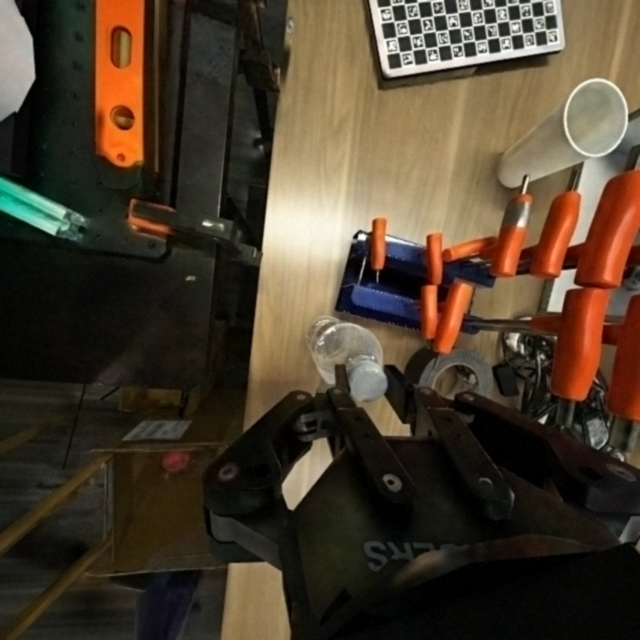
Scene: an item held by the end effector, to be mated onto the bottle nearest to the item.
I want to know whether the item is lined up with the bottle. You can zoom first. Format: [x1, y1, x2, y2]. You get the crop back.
[300, 330, 400, 430]
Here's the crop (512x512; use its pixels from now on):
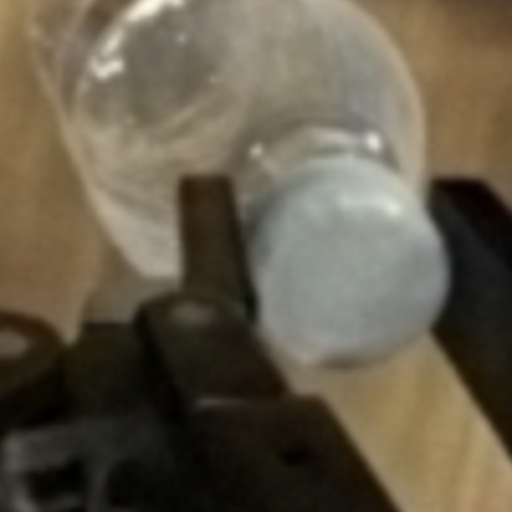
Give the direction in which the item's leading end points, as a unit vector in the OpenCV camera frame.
[-0.01, -0.33, 0.94]
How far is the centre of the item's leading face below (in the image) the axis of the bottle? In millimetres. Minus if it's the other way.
0
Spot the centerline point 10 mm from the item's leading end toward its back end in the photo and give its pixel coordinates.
(347, 287)
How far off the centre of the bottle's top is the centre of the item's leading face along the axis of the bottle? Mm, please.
14 mm
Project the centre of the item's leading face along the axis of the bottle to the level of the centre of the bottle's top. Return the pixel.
(301, 211)
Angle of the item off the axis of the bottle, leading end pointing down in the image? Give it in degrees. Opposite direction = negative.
-14
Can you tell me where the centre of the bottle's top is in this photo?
(333, 209)
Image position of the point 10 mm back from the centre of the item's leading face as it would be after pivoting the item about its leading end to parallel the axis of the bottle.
(356, 269)
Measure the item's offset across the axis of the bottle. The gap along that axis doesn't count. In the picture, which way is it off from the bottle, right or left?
left
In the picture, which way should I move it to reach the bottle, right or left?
right
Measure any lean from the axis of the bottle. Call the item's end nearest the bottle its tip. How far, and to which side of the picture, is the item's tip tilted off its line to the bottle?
6° to the right
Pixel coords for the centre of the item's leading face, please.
(331, 242)
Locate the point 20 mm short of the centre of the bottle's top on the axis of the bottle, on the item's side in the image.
(382, 256)
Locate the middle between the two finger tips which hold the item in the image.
(327, 240)
